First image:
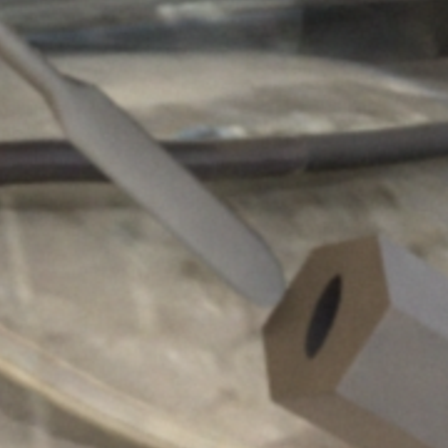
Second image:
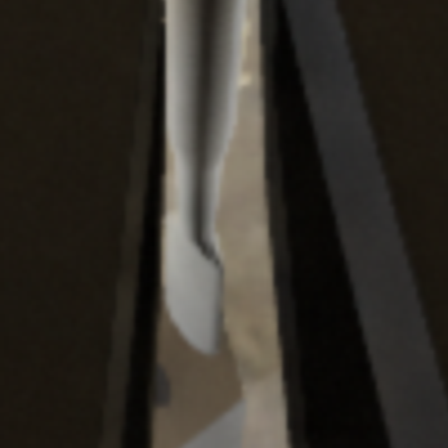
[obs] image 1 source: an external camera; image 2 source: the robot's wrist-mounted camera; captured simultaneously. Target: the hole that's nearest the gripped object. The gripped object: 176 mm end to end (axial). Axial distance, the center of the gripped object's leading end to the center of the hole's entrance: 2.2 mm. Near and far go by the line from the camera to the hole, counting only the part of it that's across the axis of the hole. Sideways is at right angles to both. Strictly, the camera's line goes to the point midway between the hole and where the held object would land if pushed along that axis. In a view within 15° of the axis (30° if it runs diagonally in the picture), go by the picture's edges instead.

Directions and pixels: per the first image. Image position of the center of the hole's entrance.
(323, 316)
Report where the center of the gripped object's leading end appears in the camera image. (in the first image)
(281, 294)
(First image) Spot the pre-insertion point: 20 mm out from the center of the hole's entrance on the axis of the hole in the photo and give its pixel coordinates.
(161, 219)
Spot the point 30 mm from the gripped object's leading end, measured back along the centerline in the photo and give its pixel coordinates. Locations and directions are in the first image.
(70, 102)
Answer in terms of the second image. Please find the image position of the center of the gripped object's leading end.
(190, 339)
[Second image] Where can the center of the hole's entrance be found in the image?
(134, 366)
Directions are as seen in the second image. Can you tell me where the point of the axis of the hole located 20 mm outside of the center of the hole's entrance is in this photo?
(135, 262)
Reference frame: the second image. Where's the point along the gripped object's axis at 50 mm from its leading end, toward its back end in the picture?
(199, 144)
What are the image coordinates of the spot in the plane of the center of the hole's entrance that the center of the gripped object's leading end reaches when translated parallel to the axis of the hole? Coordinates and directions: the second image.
(189, 350)
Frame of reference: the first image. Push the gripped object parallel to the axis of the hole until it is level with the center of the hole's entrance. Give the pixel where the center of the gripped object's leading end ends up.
(298, 305)
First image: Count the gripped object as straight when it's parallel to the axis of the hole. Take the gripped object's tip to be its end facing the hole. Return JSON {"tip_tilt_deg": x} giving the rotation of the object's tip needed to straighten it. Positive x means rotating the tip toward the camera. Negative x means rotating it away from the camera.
{"tip_tilt_deg": 3.5}
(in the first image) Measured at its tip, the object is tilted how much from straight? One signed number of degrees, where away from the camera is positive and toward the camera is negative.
+3.5°
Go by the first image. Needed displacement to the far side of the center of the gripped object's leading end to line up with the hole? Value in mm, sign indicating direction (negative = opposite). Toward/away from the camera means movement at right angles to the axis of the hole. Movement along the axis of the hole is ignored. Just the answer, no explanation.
-4.7
